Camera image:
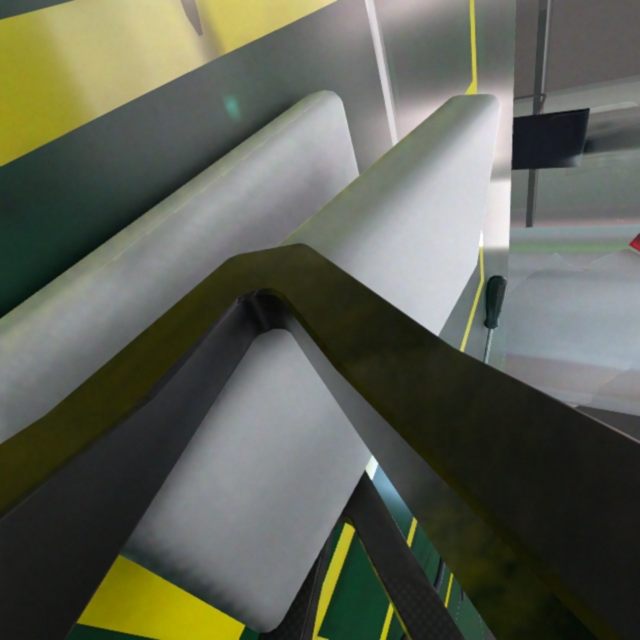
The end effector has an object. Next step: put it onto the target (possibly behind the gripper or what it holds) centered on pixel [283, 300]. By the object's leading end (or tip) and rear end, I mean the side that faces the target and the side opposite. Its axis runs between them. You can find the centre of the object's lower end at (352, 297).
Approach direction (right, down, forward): [-0.85, -0.10, 0.52]
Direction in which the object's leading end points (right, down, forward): [-0.83, -0.27, 0.49]
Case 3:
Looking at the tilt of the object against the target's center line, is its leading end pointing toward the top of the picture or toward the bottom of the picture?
Up
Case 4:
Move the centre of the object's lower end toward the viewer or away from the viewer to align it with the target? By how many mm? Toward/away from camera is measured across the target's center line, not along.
Toward, 3.4 mm
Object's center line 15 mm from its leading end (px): (399, 310)
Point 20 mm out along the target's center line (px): (337, 304)
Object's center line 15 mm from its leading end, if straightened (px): (400, 301)
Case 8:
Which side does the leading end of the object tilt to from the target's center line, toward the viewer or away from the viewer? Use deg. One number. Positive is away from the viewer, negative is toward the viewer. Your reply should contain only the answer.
0
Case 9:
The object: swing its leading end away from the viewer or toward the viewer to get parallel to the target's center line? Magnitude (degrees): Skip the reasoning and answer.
0°
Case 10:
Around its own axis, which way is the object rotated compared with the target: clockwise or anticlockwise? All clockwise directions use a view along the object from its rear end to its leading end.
Clockwise
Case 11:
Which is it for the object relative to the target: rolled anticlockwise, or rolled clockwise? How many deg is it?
Clockwise, 3°
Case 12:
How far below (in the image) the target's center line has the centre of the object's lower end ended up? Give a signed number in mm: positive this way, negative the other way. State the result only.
-2.4
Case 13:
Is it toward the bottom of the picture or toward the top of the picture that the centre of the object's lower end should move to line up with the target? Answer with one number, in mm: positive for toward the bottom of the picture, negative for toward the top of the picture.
2.4
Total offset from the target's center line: 4.1 mm
